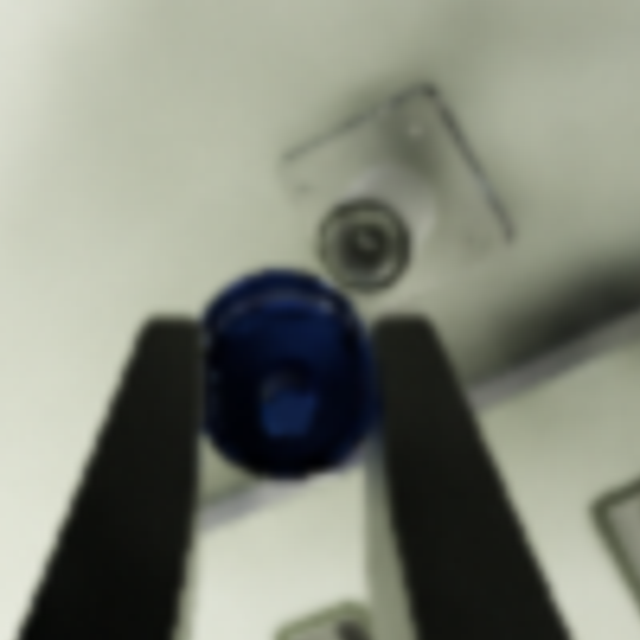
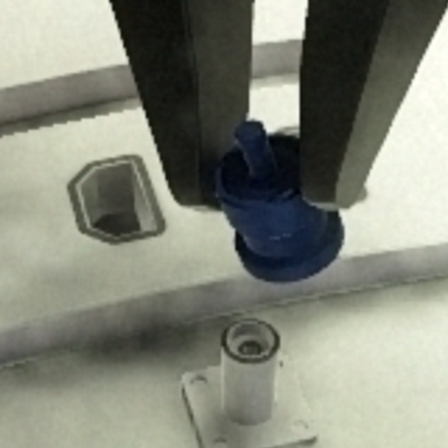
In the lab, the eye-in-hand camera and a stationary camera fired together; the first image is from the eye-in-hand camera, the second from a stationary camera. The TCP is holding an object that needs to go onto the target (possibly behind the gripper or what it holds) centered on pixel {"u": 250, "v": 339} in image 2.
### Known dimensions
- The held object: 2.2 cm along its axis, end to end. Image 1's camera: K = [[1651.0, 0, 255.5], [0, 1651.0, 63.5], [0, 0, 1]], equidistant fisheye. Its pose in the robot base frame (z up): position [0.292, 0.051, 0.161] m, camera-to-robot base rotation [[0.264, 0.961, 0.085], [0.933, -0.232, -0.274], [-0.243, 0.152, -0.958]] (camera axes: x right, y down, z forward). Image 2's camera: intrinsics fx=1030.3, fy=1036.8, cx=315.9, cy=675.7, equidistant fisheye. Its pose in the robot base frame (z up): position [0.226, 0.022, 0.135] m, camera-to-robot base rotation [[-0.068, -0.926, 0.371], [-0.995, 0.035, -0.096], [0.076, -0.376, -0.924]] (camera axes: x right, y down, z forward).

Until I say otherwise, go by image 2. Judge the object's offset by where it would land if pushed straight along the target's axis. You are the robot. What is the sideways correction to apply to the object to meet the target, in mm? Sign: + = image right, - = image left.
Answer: -4.8 mm
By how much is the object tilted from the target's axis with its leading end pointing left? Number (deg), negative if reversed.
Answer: -16
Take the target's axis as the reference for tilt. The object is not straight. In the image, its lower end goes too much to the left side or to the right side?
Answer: right
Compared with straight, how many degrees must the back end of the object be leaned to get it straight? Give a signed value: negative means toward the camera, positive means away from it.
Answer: +6°
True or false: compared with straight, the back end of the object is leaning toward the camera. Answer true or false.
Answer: true
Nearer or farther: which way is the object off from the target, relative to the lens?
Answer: Farther
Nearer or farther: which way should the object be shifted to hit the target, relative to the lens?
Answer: Nearer
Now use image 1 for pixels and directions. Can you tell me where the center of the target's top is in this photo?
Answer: (363, 247)
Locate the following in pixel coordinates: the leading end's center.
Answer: (279, 355)
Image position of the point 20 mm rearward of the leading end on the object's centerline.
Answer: (289, 409)
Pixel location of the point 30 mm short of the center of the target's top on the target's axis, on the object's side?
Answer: (285, 357)
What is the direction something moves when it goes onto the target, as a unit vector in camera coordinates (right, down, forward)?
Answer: [0.24, -0.15, 0.96]
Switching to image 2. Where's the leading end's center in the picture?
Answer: (291, 243)
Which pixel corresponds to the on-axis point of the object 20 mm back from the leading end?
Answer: (252, 138)
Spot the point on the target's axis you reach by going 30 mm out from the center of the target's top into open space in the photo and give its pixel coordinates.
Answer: (257, 178)
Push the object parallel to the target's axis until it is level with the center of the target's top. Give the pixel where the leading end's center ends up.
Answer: (285, 317)
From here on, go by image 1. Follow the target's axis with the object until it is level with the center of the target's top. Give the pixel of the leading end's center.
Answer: (318, 301)
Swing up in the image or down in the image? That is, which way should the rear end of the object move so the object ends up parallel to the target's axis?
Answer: down
